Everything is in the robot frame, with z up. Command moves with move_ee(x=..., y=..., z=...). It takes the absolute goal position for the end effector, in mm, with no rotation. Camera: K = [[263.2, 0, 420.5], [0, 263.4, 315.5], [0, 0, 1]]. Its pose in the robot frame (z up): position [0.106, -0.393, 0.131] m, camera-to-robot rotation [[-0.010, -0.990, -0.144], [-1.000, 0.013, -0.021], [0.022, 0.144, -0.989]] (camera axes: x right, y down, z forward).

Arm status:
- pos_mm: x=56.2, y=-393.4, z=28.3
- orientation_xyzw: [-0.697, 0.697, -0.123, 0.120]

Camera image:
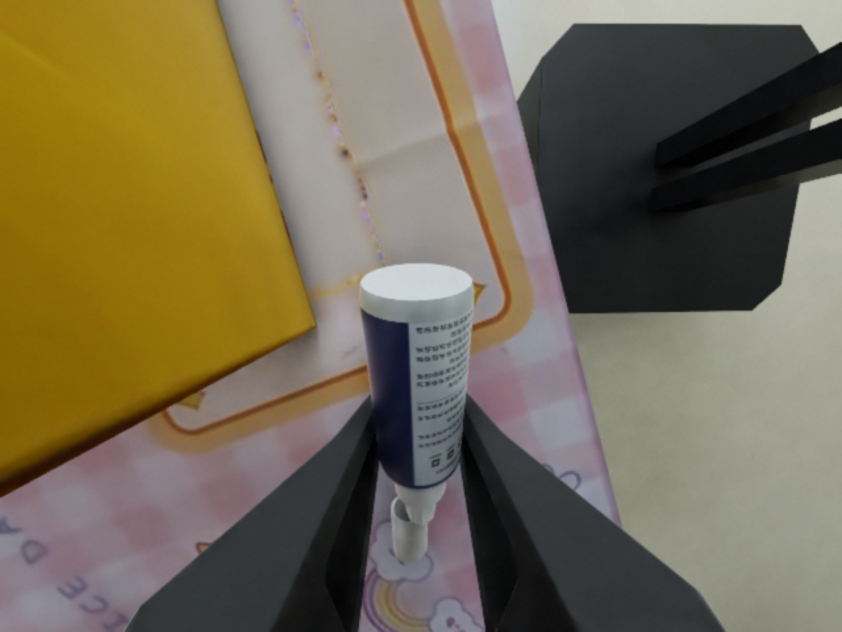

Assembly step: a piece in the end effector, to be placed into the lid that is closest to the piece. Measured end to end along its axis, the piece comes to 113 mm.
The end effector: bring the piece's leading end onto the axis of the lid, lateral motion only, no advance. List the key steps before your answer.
Now at x=56.2, y=-393.4, z=28.3
Move by x=0.0, y=5.5, z=-6.0
x: 56.2 + 0.0 = 56.2
y: -393.4 + 5.5 = -387.9
z: 28.3 - 6.0 = 22.3
Answer: move_ee(x=56.2, y=-387.9, z=22.3)
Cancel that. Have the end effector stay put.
move_ee(x=56.2, y=-393.4, z=28.3)
